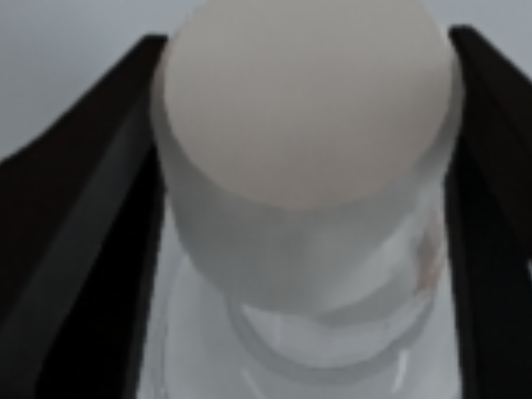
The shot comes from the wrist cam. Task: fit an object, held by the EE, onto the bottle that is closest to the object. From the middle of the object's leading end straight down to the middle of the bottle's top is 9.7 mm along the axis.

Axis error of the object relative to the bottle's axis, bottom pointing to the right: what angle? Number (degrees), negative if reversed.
1

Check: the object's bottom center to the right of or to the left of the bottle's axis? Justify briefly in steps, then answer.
Bottom at (303, 188), bottle at (342, 232)
Gap along the axis ≈ 9.7 mm
Pushed straight on, it lands at (301, 210)
Its miss has a component of 43.8 px to the left
Scale that way ≈ 6.83 px/mm
Offset = 43.8 / 6.83 = 6.4 mm
So: Left

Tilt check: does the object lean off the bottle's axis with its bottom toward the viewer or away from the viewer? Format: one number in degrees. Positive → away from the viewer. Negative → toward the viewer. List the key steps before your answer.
If it were straight, the object would be seen about 21° from end-on
It's seen about 26° from end-on
Its upper end leans 26 - 21 = 5° away from the viewer, so its bottom points toward the viewer
So: -5

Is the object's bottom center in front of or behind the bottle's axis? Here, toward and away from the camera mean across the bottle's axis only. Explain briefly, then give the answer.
Bottom at (303, 188), bottle at (342, 232)
Gap along the axis ≈ 9.7 mm
Pushed straight on, it lands at (301, 210)
Its miss has a component of 16.8 px away from the viewer
Scale that way ≈ 6.26 px/mm
Offset = 16.8 / 6.26 = 2.7 mm
So: Behind
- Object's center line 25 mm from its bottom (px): (307, 95)
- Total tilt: 5°
